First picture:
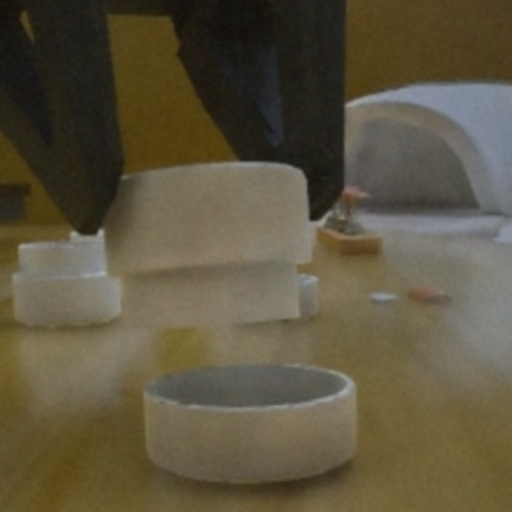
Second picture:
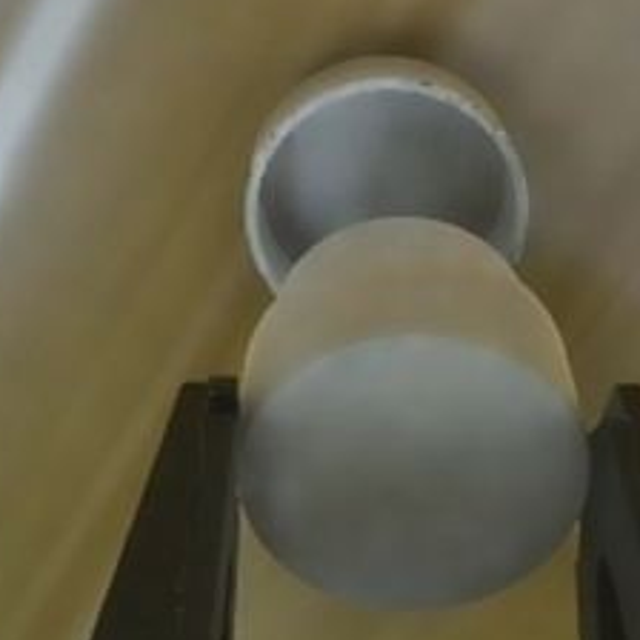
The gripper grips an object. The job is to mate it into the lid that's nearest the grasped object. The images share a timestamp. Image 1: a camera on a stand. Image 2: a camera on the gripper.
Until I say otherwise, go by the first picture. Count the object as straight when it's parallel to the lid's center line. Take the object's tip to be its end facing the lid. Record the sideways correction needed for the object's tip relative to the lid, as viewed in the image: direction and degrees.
Left, 2°
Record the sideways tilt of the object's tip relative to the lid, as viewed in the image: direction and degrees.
Right, 2°
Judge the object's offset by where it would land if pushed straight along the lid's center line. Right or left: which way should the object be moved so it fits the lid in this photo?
right
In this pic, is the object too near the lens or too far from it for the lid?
Too far
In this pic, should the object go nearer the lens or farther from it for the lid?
Nearer
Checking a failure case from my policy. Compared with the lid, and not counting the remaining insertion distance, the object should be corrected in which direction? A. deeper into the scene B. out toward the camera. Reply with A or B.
B
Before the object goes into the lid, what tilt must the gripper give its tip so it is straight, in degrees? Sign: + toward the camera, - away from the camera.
-8°
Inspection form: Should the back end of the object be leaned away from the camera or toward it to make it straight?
The back end should be leaned 8° toward the camera.
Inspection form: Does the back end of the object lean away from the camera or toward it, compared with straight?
The back end leans 8° away from the camera.
